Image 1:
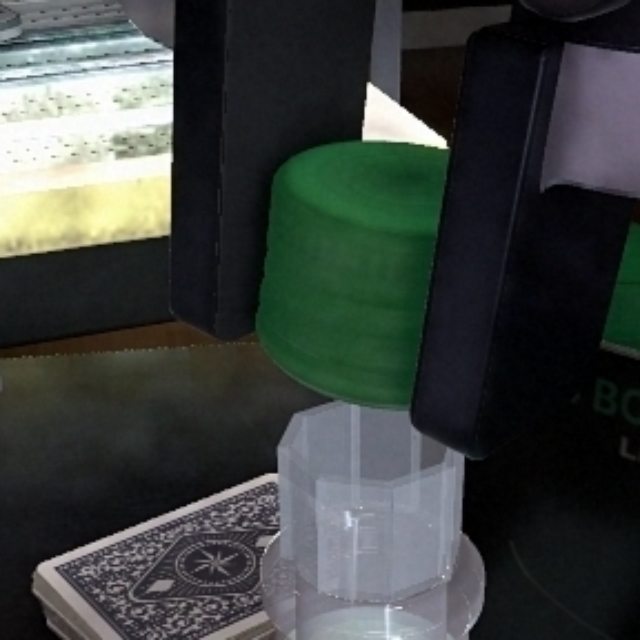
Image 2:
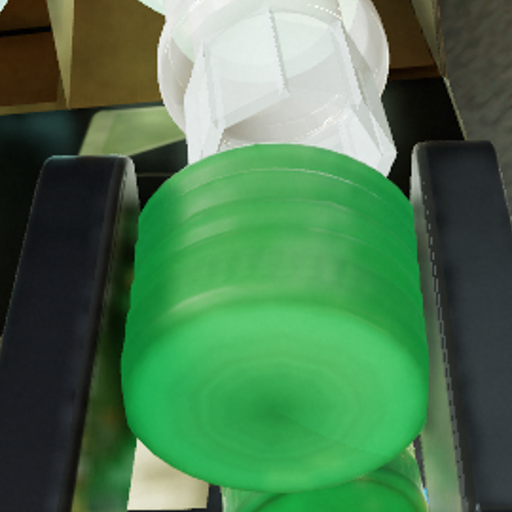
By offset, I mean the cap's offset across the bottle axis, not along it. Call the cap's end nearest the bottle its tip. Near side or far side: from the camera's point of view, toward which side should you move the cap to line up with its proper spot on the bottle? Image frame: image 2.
Far side
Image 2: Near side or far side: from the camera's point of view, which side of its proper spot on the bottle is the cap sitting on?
Near side
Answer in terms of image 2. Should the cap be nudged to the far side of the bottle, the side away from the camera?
Yes
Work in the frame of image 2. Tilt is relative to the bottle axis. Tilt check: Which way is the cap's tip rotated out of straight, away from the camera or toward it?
The tip is rotated 2° toward the camera.
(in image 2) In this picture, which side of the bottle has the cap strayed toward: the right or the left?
It has strayed toward the left.
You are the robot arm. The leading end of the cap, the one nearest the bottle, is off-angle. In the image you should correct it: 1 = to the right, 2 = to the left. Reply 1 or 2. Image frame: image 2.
2
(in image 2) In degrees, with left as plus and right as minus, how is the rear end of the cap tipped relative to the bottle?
+7°
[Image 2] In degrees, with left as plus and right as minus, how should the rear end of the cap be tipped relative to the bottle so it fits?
-7°
